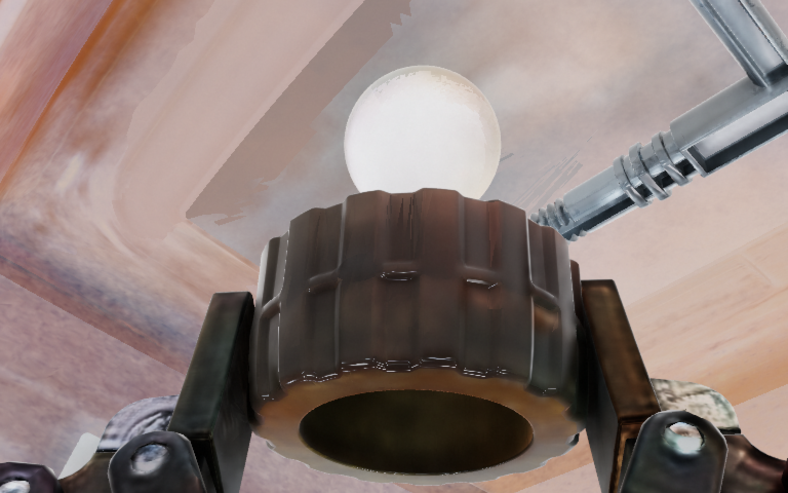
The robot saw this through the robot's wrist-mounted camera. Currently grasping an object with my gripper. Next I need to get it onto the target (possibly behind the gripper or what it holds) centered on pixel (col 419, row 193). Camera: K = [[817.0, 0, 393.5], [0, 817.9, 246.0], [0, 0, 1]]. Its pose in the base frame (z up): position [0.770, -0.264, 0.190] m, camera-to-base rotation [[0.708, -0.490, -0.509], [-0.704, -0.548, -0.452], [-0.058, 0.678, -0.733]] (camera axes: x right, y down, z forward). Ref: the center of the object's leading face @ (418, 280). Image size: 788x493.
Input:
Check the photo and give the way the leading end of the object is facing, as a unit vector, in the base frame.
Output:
[0.15, 0.19, -0.97]
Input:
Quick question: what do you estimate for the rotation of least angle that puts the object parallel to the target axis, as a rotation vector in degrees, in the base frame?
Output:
[-11, 9, 0]
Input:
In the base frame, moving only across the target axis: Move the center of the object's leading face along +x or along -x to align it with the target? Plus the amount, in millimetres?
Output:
-x, 1 mm
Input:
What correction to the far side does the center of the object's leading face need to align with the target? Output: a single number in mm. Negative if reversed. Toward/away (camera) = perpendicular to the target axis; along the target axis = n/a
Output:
0
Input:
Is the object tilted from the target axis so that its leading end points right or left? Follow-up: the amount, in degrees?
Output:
left, 2°
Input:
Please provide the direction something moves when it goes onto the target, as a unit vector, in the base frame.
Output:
[0.00, 0.00, -1.00]
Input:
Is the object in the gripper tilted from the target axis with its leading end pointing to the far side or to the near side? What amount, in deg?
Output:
near side, 14°
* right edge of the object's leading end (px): (576, 285)
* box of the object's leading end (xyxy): [260, 183, 579, 350]
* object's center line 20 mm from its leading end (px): (416, 375)
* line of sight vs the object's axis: 59°
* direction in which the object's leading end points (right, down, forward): [0.03, -0.83, 0.55]
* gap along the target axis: 27 mm
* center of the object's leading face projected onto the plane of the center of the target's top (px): (422, 192)
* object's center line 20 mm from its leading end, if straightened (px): (414, 361)
